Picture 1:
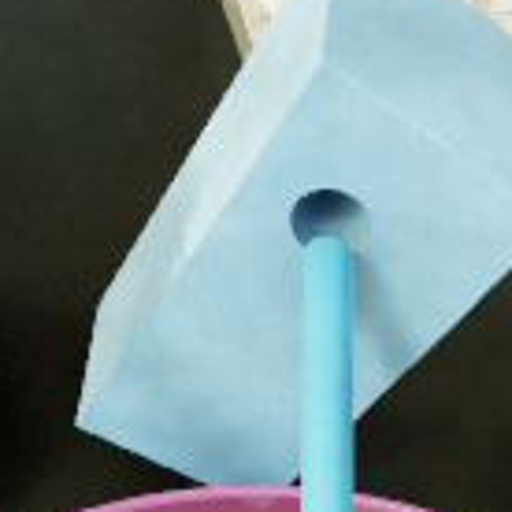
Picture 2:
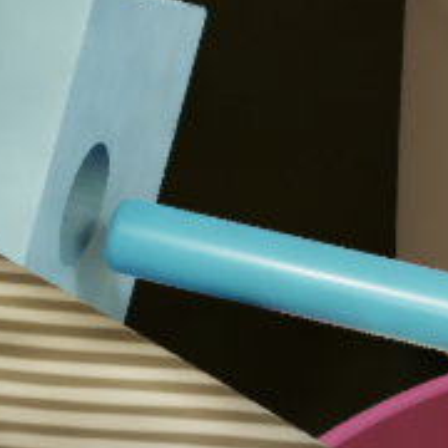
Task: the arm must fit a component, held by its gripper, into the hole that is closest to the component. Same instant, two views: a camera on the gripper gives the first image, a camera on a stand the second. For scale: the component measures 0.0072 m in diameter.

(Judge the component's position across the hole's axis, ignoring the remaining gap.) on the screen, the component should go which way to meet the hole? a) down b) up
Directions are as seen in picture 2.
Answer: b
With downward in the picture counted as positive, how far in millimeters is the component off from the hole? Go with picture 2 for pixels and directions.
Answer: +1.8 mm
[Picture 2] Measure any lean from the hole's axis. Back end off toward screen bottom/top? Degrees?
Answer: Toward screen top, 3°
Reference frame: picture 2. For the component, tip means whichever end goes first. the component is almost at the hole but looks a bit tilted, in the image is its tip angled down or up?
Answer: its tip is angled down.
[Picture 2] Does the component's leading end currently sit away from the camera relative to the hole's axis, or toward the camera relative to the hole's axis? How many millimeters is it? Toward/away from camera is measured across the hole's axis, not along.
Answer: Away, 1.2 mm
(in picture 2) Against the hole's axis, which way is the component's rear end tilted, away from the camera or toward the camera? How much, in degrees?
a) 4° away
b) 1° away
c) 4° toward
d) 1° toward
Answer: a
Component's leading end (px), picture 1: (328,252)
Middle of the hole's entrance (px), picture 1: (331,224)
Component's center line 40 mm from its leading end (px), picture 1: (327,481)
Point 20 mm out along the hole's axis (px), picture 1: (318,334)
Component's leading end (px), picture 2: (111,232)
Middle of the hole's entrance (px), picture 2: (84,204)
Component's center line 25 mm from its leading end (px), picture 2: (368,293)
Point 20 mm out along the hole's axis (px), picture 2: (285,263)
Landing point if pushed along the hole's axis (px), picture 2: (82,224)
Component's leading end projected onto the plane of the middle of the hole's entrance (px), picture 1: (330,236)
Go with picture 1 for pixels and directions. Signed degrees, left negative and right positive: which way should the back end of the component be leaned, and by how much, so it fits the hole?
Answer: -5°
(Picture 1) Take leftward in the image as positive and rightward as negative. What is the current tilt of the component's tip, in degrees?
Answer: 5°
